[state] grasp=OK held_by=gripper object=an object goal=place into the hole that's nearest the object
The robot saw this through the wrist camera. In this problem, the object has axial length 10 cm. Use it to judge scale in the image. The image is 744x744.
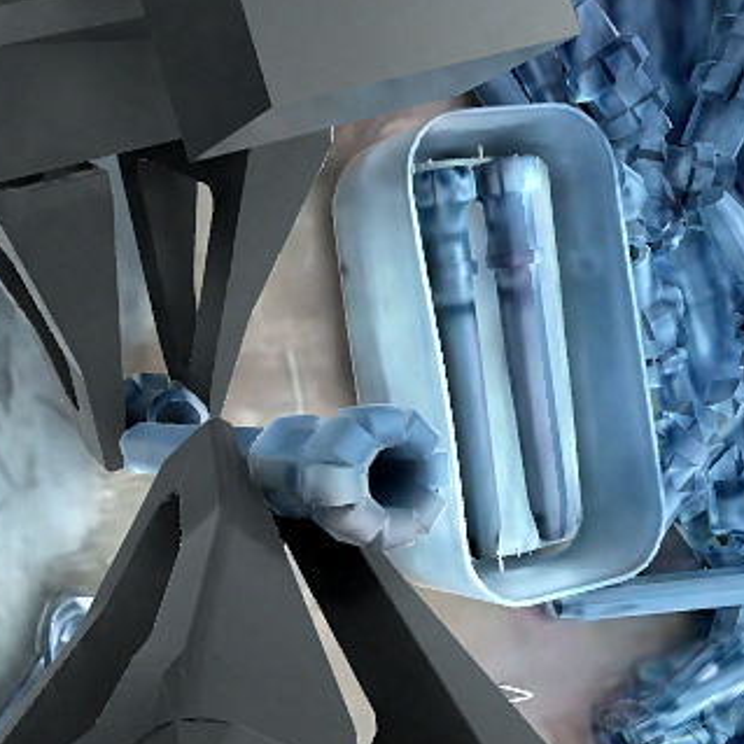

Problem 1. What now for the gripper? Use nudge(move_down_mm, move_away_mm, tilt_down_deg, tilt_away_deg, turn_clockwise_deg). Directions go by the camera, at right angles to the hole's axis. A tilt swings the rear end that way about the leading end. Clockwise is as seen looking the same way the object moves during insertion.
nudge(-4.6, 9.8, -1, 0, 0)
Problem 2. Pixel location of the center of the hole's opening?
(178, 424)
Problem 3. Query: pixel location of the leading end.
(135, 444)
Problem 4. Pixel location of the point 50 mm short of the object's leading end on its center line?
(231, 455)
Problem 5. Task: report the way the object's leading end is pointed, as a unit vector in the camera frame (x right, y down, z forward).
[-0.33, 0.02, 0.94]
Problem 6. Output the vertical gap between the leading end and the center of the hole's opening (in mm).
1.4 mm
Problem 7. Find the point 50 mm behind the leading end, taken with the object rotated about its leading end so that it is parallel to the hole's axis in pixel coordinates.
(233, 450)
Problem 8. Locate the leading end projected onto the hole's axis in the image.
(180, 424)
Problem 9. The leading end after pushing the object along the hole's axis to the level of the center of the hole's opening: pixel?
(133, 444)
